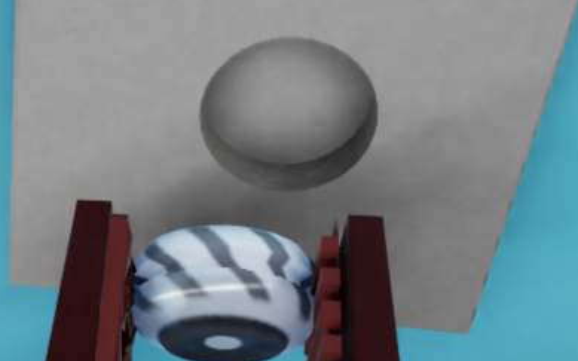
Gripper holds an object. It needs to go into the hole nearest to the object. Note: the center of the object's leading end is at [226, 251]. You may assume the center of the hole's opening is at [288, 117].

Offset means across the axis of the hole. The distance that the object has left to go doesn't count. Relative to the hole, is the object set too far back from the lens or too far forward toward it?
Too far back from the lens, 8.0 mm.

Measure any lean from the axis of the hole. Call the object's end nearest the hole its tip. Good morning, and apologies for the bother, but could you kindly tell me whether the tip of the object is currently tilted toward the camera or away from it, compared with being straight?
Toward

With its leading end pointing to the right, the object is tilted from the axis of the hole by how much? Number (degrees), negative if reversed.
2

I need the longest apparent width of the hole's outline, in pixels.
179 px

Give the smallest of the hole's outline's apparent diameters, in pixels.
153 px

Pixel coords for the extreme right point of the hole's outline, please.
[378, 115]

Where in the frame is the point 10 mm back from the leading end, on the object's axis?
[223, 327]

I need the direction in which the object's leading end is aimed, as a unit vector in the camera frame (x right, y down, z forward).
[0.04, -0.86, 0.50]

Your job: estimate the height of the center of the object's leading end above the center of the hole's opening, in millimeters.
18.9 mm

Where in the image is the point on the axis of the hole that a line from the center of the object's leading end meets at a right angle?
[294, 197]

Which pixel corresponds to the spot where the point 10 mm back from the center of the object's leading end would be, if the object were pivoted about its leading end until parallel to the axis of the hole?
[225, 304]

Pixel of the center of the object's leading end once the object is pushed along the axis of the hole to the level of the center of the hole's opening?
[228, 169]

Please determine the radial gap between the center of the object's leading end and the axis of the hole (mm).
11.5 mm
